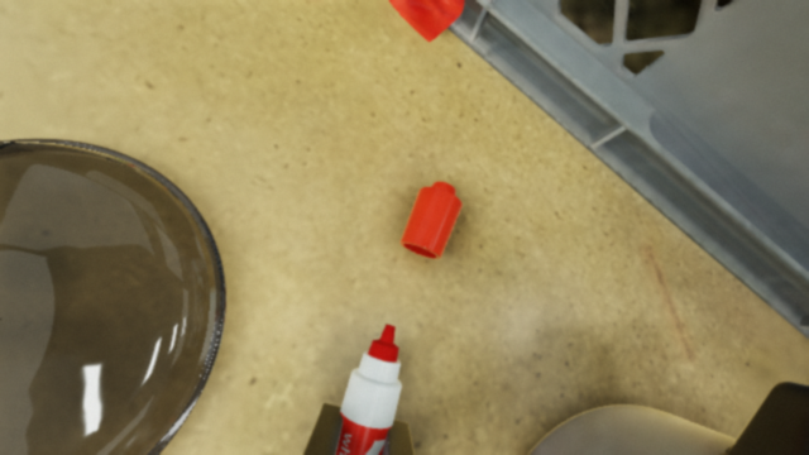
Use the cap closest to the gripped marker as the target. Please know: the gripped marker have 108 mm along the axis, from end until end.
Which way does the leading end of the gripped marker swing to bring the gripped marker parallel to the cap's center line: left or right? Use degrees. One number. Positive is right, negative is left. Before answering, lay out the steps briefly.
Leading end at (390, 325)
30 mm back along its center line: (364, 425)
If it were straight, that would be at (353, 422)
The difference has a component of 11.8 px right
At about 3.31 px/mm, that's 11.8 / 3.31 = 3.6 mm
Its rear end leans asin(3.6 / 30) = 7° that way, so its leading end points left
So: +7
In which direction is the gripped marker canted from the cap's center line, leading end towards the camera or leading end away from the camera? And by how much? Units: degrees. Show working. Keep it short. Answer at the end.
If it were straight, the gripped marker would be seen about 94° from end-on
It's seen about 94° from end-on
Its rear end leans 94 - 94 = 0°
So: 0°
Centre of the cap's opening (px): (419, 250)
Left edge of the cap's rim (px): (403, 244)
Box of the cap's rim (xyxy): [403, 243, 436, 258]
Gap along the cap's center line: 28.2 mm
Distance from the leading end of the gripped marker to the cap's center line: 6.6 mm
